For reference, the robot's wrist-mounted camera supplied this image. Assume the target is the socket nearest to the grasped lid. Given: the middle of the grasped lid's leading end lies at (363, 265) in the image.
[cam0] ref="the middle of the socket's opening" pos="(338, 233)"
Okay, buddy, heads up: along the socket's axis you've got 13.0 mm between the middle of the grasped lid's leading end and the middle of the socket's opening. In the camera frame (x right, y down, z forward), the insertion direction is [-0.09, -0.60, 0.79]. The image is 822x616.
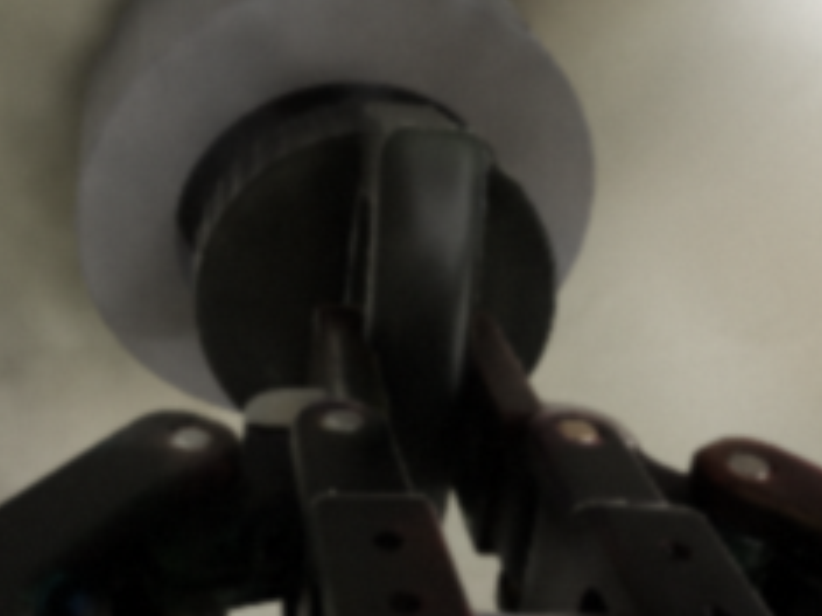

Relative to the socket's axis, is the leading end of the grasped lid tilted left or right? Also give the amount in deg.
0°
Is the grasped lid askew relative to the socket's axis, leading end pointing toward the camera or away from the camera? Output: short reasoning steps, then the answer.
Leading end at (363, 265)
50 mm back along its center line: (398, 381)
If it were straight, that would be at (415, 438)
The difference has a component of 52.9 px toward the camera
At about 4.35 px/mm, that's 52.9 / 4.35 = 12.2 mm
Its back end leans asin(12.2 / 50) = 14° that way, so its leading end points away from the camera
Final answer: away
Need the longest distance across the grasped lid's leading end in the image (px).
340 px
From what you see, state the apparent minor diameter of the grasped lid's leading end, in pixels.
311 px
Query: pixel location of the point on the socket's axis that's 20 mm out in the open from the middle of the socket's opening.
(353, 288)
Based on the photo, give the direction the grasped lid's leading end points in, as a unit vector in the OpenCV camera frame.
[-0.02, -0.40, 0.91]
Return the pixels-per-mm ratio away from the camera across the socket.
3.8
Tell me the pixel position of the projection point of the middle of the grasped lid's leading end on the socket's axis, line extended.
(348, 268)
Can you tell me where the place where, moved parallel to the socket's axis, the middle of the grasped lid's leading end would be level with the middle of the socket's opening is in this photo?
(352, 230)
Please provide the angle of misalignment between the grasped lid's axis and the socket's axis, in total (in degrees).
14°
